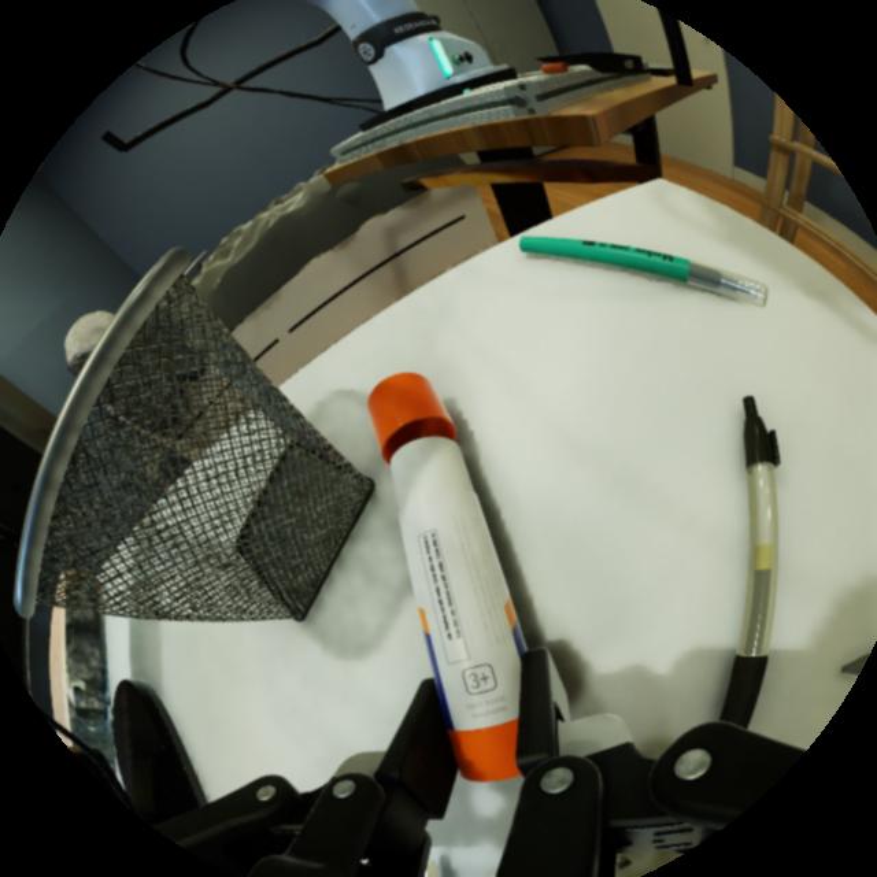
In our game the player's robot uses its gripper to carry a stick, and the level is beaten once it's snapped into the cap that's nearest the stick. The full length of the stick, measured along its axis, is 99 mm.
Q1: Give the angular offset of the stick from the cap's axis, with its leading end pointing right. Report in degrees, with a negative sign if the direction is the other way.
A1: 7

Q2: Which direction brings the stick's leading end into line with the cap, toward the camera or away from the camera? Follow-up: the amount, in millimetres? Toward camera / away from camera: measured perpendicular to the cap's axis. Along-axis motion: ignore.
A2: toward, 2.8 mm

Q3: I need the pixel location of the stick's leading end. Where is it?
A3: [425, 459]

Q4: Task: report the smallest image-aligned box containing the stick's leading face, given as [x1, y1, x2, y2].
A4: [390, 436, 460, 479]

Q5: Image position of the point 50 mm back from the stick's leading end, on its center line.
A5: [463, 602]

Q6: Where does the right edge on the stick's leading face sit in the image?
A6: [460, 449]

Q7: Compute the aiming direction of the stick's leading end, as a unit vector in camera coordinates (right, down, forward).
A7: [-0.23, -0.76, 0.61]

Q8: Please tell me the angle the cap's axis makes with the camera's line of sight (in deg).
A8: 53 degrees

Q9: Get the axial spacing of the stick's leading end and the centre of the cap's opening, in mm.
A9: 4.8 mm

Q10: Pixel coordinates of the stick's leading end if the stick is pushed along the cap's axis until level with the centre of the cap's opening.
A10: [421, 449]
